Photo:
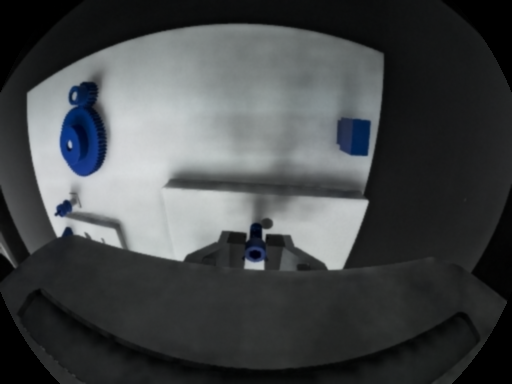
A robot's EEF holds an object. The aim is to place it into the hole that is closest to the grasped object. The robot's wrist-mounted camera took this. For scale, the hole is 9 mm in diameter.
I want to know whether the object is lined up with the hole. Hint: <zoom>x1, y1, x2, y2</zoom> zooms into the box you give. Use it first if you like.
<zoom>200, 180, 300, 280</zoom>
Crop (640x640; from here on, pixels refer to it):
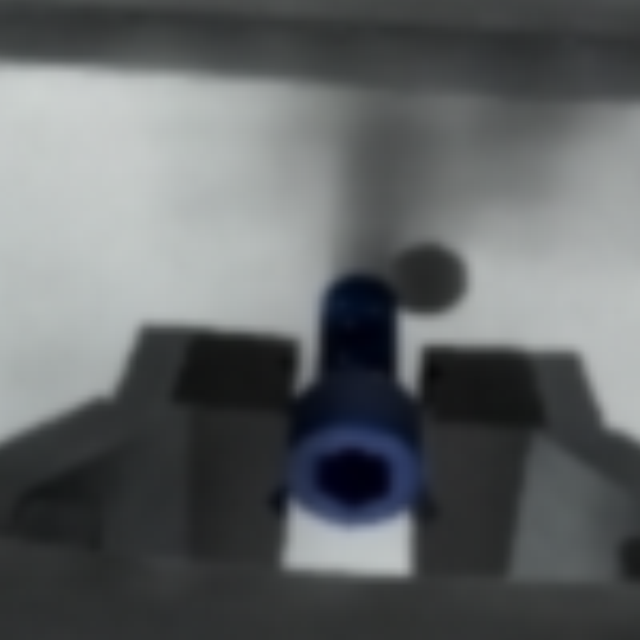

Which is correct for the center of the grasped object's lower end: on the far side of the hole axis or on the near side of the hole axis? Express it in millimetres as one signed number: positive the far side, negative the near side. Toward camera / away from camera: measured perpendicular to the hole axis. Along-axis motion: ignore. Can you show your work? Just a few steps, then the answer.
Leading end at [359, 302], hole at [427, 281]
Gap along the axis ≈ 2.1 mm
Pushed straight in, it lands at [359, 291]
Its miss has a component of 7.5 px to the far side
Scale that way ≈ 7.63 px/mm
Offset = 7.5 / 7.63 = 1.0 mm
=> 1.0
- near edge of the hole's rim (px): [426, 245]
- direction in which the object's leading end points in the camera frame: [0.02, -0.39, 0.92]
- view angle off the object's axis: 34°
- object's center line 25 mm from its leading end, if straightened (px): [358, 457]
